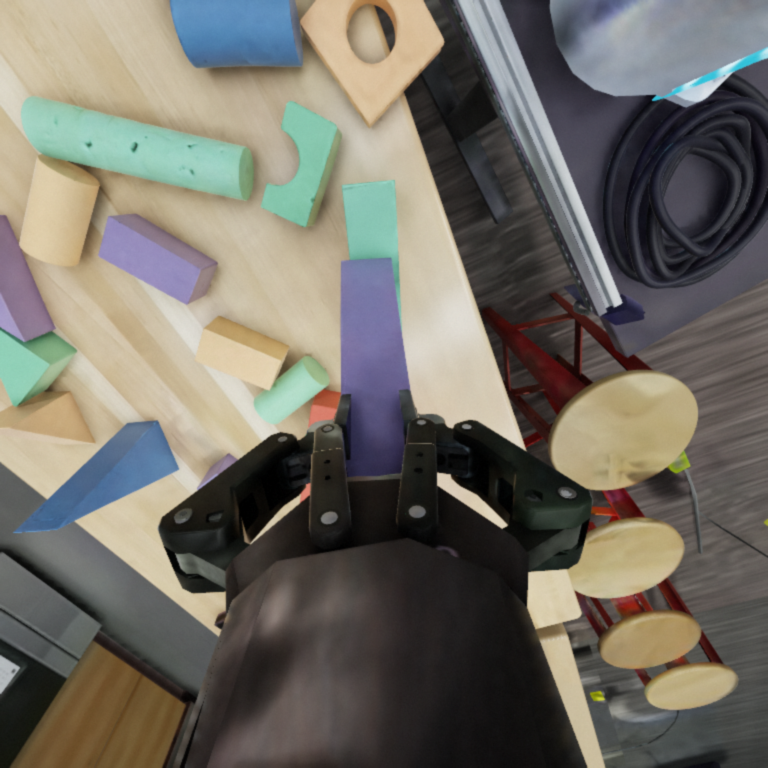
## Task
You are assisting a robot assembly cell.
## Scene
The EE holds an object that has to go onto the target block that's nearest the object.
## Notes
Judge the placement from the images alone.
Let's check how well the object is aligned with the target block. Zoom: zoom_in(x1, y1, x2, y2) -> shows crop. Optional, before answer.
zoom_in(120, 80, 570, 530)
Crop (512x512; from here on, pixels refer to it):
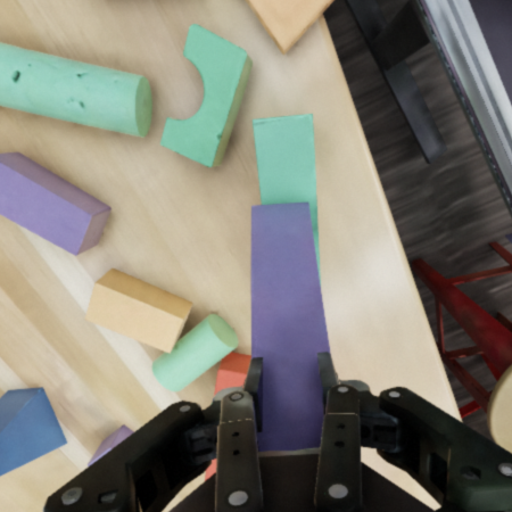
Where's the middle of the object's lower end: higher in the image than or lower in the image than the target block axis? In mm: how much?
11.2 mm lower
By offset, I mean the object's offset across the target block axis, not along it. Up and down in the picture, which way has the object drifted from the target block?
Down
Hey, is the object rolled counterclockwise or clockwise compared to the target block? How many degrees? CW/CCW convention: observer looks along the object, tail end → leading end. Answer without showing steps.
1° clockwise
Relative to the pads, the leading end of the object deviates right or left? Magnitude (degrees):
0°
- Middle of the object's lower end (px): [284, 260]
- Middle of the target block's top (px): [292, 242]
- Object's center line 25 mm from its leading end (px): [283, 271]
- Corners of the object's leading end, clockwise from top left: [251, 205], [308, 201], [313, 308], [262, 311]
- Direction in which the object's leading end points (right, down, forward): [-0.02, -0.47, 0.88]
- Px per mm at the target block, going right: 1.5
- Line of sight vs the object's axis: 16°
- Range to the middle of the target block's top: 28.5 cm
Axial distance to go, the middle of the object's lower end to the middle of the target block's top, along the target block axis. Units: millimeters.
Hard to tell from nearly end-on: about 0 to 24 mm. A side view would help.
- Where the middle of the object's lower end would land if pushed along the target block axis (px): [284, 259]
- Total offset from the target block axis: 12.5 mm
